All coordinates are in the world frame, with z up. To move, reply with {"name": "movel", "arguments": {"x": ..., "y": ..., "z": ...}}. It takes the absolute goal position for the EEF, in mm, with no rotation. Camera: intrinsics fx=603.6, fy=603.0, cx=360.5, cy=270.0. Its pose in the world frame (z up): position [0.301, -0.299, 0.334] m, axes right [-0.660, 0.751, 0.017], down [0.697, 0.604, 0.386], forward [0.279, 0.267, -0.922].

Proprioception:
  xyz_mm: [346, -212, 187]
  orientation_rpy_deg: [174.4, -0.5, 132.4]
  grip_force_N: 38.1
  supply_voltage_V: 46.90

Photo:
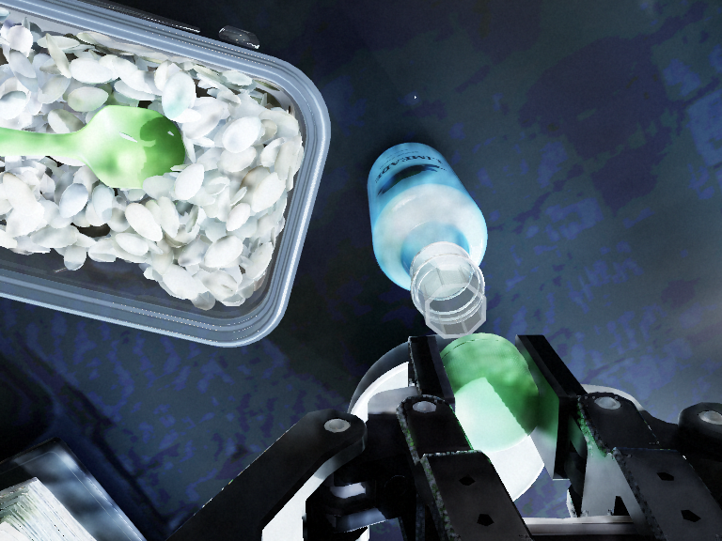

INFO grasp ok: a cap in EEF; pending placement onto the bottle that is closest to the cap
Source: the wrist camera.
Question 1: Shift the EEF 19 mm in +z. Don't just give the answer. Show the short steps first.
Now at [346, -212, 187]
Move by [0, 0, 19]
x: 346 + 0 = 346
y: -212 + 0 = -212
z: 187 + 19 = 206
Answer: {"name": "movel", "arguments": {"x": 346, "y": -212, "z": 206}}

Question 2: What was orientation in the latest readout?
[174.4, -0.5, 132.4]
